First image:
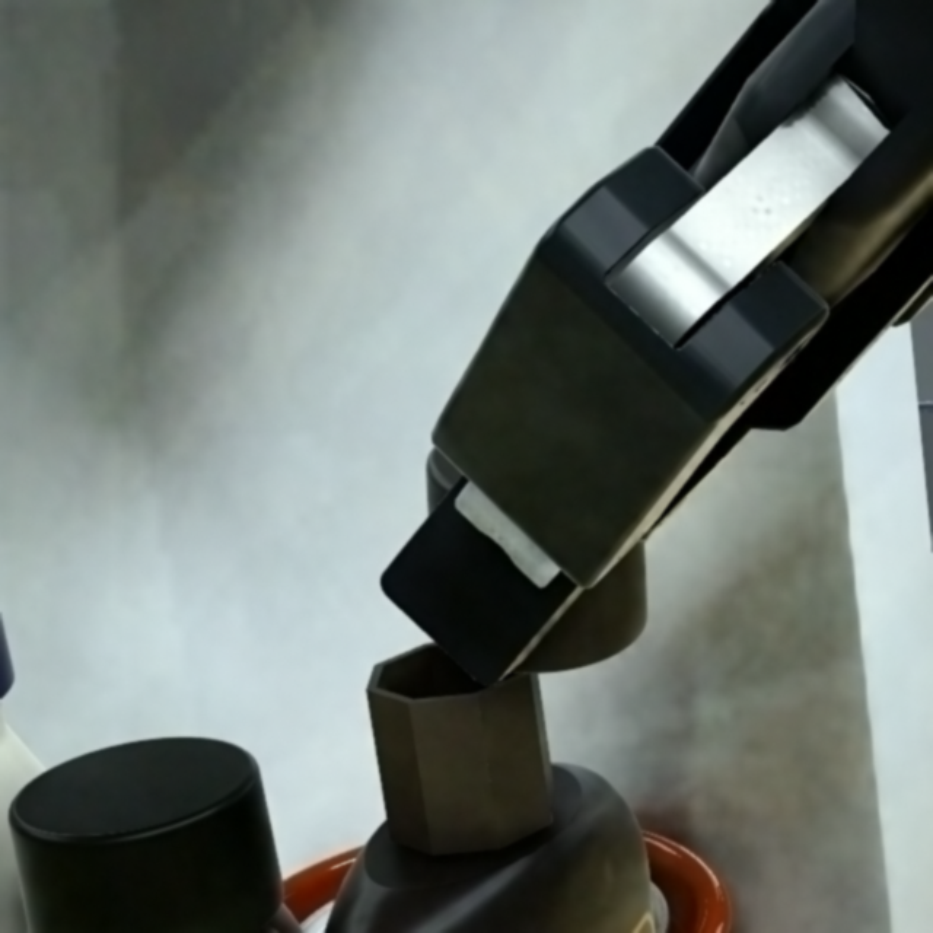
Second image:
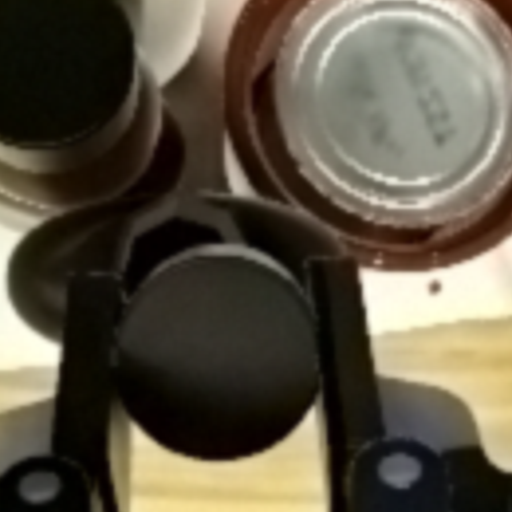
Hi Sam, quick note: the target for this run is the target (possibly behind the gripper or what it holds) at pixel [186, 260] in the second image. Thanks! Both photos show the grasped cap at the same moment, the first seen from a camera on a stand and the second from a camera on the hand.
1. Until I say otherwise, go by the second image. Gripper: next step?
Tilt the grasped cap's rear end 5° right and 9° up in the image, pivoting on its leading end. Move the grasped cap 5.1 mm left and 13.1 mm up in the image. Then push it straight on.
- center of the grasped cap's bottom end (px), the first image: (540, 621)
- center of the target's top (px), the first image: (451, 668)
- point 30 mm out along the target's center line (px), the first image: (419, 469)
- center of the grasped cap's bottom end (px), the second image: (219, 336)
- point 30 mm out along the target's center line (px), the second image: (195, 238)
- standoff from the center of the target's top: 6.4 mm
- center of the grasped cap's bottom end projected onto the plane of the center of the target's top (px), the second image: (216, 338)
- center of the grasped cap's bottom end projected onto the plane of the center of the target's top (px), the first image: (546, 663)
